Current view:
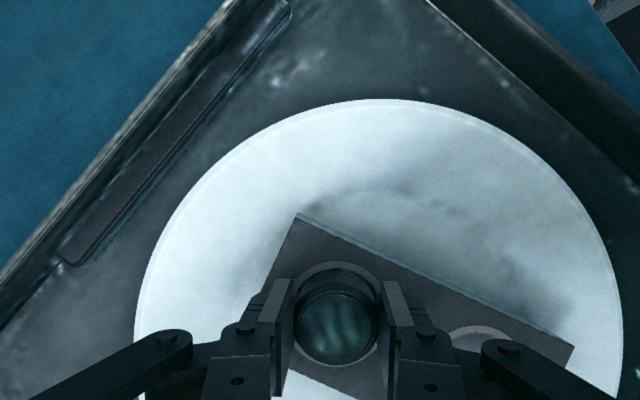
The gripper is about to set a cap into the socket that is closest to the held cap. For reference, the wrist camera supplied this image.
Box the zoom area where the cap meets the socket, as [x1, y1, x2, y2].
[220, 190, 430, 400]
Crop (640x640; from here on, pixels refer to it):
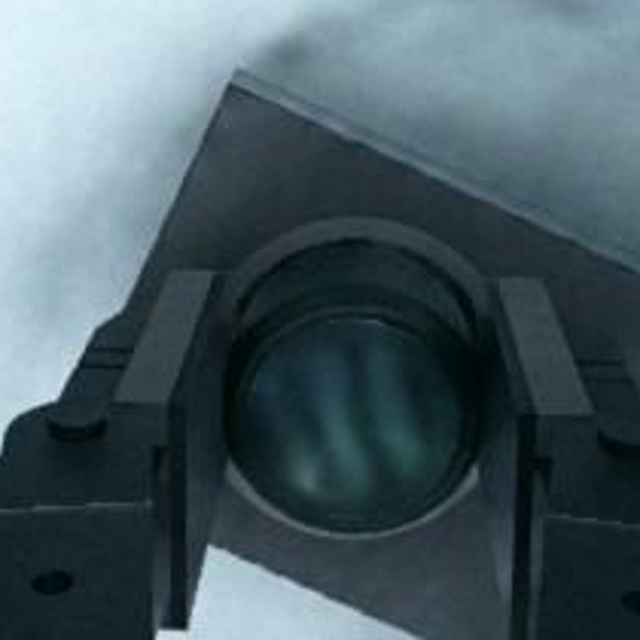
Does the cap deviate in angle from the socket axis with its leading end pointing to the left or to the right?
right
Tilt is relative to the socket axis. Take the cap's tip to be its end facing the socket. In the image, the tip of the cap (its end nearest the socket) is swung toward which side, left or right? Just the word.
right
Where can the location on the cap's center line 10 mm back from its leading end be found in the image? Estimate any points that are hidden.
(352, 397)
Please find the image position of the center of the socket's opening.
(355, 378)
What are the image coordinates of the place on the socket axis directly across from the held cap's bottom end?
(357, 386)
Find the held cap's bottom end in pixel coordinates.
(354, 360)
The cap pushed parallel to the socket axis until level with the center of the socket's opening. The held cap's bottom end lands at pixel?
(352, 352)
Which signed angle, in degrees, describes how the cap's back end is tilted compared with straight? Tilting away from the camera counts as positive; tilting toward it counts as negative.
+7°
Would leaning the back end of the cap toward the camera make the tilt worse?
No
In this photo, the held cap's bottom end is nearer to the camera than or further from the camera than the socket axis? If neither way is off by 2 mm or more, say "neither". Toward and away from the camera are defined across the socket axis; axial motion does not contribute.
nearer
